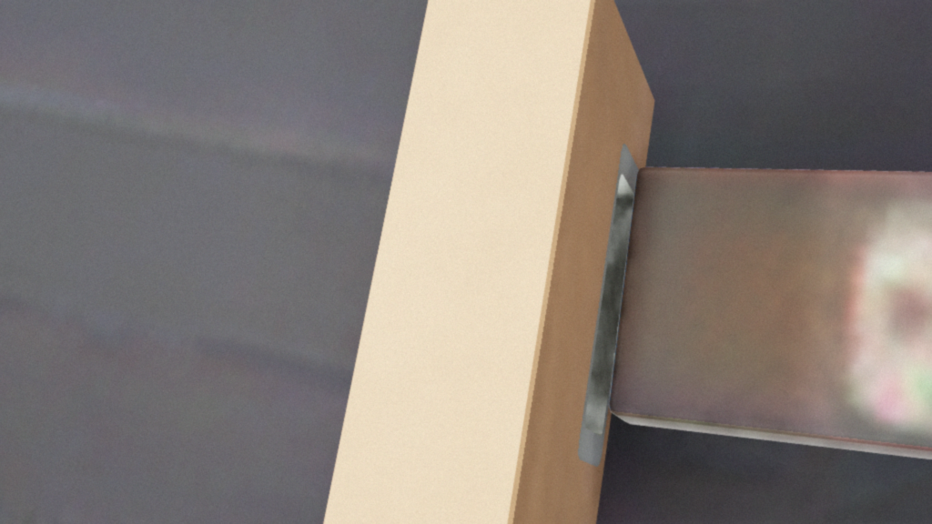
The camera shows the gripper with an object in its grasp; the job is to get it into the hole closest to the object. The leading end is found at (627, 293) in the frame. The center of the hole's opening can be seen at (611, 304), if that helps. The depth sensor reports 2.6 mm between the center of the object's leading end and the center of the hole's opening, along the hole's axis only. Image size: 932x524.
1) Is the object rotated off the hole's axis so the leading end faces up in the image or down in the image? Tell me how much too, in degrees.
1 deg down
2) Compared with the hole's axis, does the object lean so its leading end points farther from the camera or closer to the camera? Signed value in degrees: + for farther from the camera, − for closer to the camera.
1
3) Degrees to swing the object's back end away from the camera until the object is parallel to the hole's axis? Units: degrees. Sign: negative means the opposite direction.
1
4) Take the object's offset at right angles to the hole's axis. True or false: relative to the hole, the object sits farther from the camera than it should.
True
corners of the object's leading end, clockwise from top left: (635, 164), (649, 189), (620, 422), (603, 411)
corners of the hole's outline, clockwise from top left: (620, 170), (635, 197), (602, 437), (583, 427)
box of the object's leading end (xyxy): [603, 164, 649, 422]
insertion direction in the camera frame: [-0.92, -0.07, 0.37]
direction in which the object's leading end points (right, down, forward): [-0.92, -0.06, 0.39]
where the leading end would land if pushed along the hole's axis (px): (615, 292)
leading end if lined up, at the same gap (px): (623, 305)
